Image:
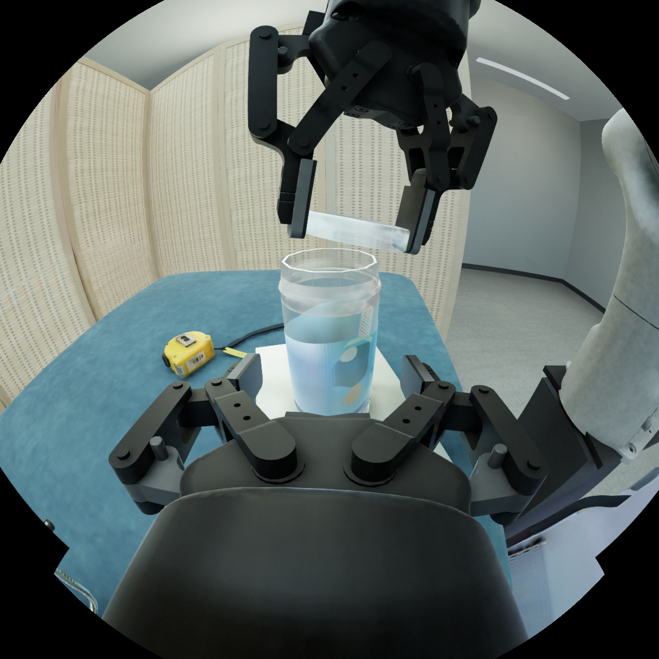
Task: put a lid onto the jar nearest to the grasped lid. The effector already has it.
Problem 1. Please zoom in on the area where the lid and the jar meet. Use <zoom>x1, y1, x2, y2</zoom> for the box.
<zoom>190, 120, 460, 390</zoom>
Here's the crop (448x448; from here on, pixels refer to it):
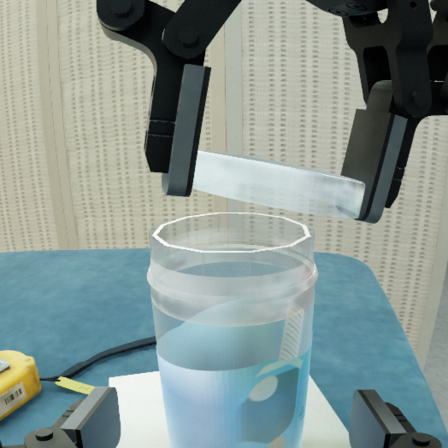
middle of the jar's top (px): (230, 228)
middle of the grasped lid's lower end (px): (272, 196)
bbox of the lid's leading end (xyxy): [185, 180, 358, 218]
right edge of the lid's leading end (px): (356, 214)
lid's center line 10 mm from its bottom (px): (278, 165)
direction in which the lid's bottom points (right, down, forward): [-0.16, 0.88, 0.45]
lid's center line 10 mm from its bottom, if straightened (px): (273, 165)
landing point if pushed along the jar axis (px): (272, 225)

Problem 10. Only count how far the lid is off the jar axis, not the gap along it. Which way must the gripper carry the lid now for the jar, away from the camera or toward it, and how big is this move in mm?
Toward the camera, 4.7 mm.

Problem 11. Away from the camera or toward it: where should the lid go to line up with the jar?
Toward it

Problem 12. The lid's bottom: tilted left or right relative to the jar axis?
left

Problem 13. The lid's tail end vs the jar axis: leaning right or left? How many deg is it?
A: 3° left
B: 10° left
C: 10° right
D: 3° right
C

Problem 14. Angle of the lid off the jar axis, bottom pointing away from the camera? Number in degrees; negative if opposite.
-4

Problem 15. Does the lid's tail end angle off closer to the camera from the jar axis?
no
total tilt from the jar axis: 11°
